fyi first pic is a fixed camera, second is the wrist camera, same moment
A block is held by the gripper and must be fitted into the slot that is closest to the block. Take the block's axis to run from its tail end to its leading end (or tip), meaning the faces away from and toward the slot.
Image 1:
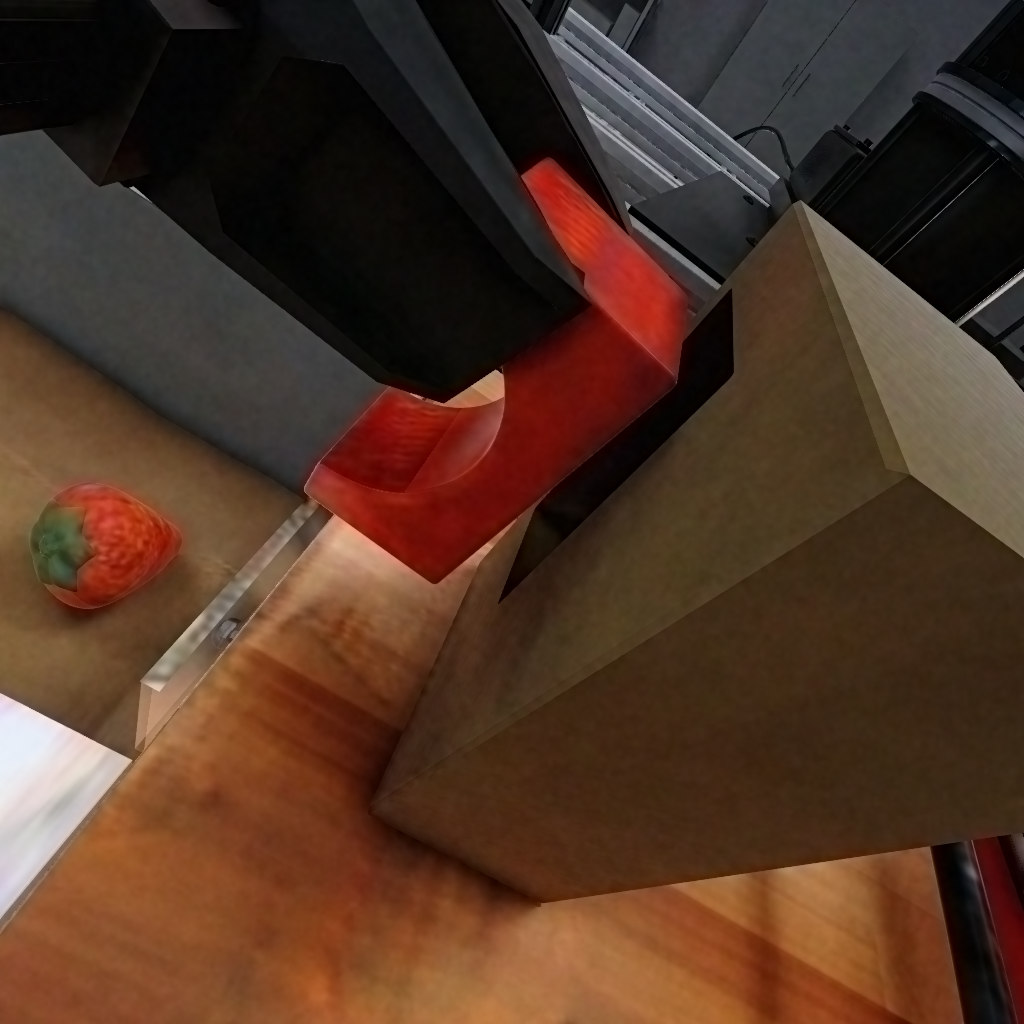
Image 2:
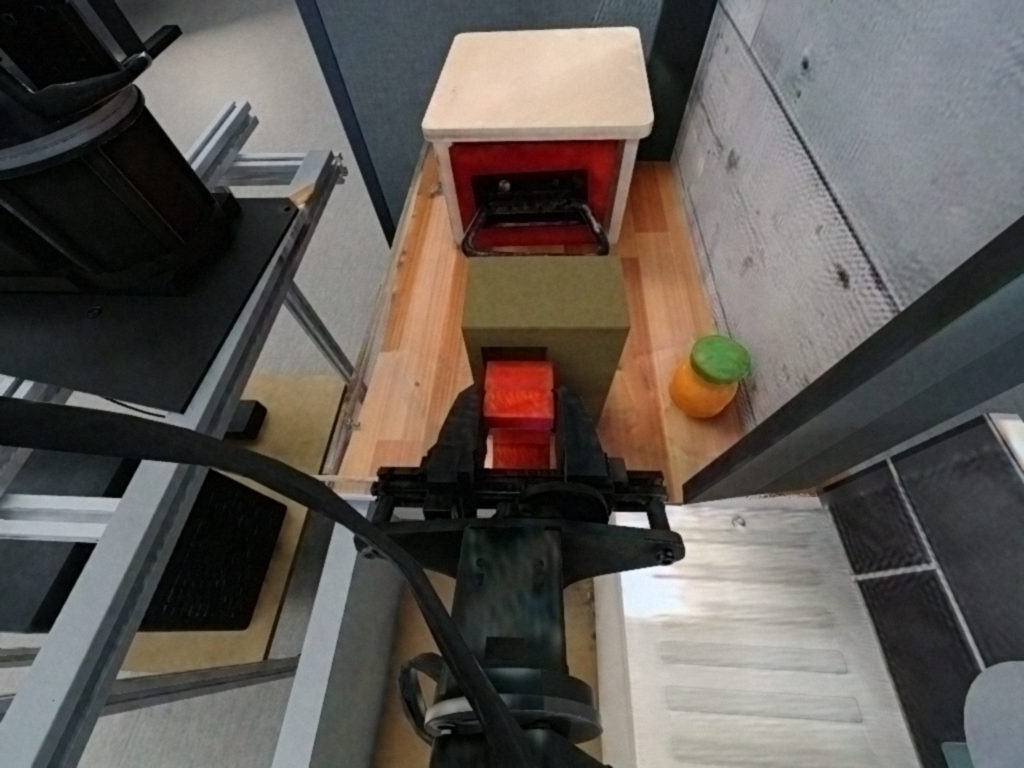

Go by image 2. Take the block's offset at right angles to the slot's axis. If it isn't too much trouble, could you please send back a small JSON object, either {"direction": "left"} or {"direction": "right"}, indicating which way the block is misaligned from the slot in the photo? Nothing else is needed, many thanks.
{"direction": "right"}
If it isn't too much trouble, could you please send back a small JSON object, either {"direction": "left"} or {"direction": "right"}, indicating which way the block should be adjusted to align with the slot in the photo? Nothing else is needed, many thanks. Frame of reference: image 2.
{"direction": "left"}
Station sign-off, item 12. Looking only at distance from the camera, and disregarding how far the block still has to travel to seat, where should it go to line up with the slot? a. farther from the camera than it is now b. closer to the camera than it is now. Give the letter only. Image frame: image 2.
b
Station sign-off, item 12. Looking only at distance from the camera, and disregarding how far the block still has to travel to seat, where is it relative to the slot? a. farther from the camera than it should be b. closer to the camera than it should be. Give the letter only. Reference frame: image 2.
a
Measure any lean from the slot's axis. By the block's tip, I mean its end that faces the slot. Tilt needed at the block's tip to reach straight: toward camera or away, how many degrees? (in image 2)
Toward, 7°
